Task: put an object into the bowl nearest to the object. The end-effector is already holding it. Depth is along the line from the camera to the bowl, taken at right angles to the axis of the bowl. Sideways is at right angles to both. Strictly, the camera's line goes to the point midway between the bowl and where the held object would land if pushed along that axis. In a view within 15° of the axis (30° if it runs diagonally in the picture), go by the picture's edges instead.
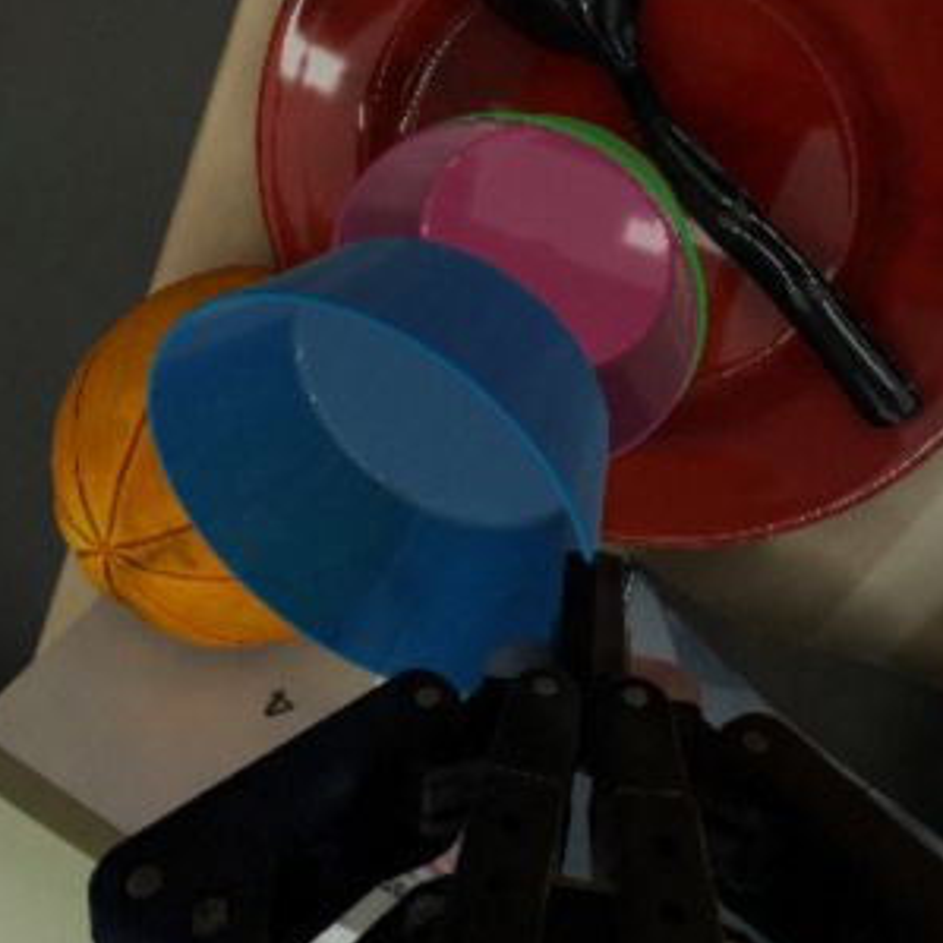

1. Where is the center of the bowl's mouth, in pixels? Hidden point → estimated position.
(501, 306)
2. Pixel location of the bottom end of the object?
(442, 387)
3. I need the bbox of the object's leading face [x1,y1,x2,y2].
[297, 235, 609, 521]
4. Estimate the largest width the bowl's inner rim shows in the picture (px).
374 px
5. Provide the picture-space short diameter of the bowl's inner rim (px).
319 px
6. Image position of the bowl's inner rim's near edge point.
(608, 164)
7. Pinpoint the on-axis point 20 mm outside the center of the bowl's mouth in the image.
(479, 333)
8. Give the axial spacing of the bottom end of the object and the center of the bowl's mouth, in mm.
42 mm
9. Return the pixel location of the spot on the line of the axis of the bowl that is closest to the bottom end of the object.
(453, 369)
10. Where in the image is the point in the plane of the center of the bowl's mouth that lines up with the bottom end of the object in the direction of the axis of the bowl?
(491, 322)
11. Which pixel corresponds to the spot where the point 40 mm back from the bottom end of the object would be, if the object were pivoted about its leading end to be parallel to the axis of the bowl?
(381, 469)
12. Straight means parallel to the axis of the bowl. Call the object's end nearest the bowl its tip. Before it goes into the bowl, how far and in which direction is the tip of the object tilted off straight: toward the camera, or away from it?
11° toward the camera
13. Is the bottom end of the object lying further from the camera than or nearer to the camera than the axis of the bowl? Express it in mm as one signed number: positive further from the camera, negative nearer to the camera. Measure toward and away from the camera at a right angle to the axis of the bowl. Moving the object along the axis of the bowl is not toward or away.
7
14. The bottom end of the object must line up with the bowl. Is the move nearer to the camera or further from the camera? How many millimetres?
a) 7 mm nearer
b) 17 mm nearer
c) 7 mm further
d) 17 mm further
a
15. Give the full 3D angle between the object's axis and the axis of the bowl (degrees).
11°
